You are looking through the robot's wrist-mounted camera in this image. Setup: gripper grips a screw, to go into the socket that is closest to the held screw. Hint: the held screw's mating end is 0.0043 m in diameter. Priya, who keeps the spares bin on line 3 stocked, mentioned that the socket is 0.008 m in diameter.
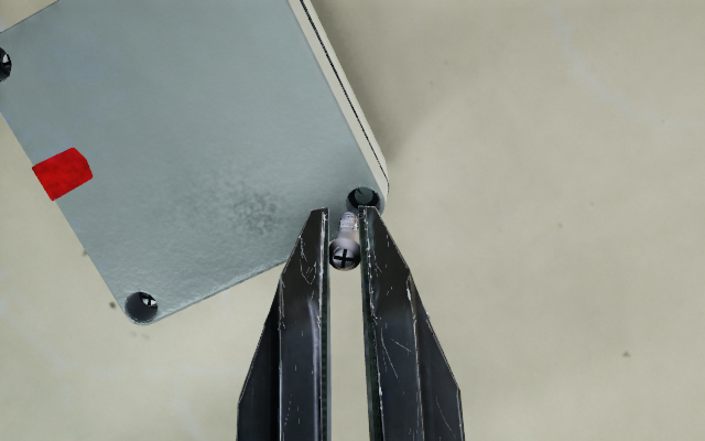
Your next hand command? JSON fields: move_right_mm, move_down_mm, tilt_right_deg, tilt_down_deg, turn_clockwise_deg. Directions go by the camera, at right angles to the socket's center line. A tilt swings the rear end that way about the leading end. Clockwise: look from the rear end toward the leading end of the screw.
{"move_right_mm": 3.2, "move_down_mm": -3.2, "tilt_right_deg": 0, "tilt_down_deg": -5, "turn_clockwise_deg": 0}
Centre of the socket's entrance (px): (362, 204)
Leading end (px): (348, 219)
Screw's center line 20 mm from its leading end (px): (344, 251)
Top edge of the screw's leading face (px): (348, 210)
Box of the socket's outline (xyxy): [345, 187, 379, 220]
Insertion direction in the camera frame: [0.04, -0.26, 0.96]
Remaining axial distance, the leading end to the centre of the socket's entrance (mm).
Hard to tell when looking along the axis: probably 0 to 16 mm. A look from the side would settle it.
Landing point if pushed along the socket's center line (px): (349, 216)
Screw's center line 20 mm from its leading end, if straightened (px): (344, 243)
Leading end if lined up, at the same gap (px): (362, 206)
